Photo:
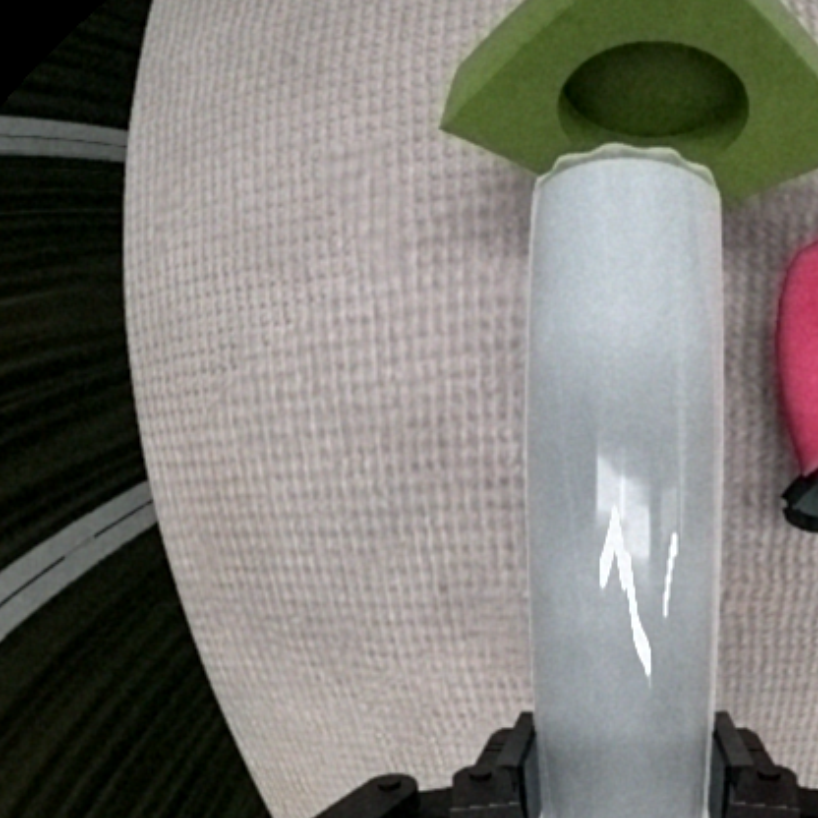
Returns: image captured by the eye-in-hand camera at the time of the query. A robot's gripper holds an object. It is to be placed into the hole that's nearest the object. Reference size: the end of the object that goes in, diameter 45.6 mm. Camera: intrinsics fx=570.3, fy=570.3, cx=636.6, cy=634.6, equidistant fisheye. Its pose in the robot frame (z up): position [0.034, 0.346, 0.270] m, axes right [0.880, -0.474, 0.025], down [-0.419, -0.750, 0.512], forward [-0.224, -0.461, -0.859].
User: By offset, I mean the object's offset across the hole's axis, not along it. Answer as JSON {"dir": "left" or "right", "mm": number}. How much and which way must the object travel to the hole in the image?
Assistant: {"dir": "right", "mm": 7.3}
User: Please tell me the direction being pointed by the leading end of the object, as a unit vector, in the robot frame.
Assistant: [0.47, 0.84, -0.28]
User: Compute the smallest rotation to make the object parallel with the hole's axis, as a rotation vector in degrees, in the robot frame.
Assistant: [-12, 7, 0]
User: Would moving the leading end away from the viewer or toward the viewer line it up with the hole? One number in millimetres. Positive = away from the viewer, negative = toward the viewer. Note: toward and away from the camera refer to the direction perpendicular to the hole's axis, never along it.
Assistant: -2.5
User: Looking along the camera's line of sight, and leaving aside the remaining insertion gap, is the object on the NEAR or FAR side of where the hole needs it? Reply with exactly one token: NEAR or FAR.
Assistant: FAR
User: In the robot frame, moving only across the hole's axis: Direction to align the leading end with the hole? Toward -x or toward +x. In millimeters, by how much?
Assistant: +x, 7.0 mm
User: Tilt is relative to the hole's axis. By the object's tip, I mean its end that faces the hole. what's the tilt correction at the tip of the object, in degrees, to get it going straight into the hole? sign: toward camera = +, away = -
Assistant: -14°
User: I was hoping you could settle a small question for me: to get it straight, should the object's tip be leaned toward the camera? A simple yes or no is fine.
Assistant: No
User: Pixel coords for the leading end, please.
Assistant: (626, 189)
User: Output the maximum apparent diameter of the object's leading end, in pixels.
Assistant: 179 px
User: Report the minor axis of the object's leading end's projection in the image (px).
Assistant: 82 px
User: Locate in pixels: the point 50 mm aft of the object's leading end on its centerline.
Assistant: (624, 372)
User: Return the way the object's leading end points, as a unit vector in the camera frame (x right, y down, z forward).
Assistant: [0.00, -0.97, -0.26]
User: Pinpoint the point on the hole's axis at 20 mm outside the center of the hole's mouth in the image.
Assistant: (655, 156)
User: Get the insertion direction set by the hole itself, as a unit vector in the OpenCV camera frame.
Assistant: [-0.01, -1.00, -0.02]
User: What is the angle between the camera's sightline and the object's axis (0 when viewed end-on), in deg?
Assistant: 60 degrees
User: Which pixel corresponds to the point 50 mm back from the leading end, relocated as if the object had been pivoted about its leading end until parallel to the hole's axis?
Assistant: (626, 355)
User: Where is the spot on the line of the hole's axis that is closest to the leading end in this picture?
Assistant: (656, 182)
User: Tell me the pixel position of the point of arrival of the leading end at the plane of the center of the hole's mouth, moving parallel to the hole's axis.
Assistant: (626, 118)
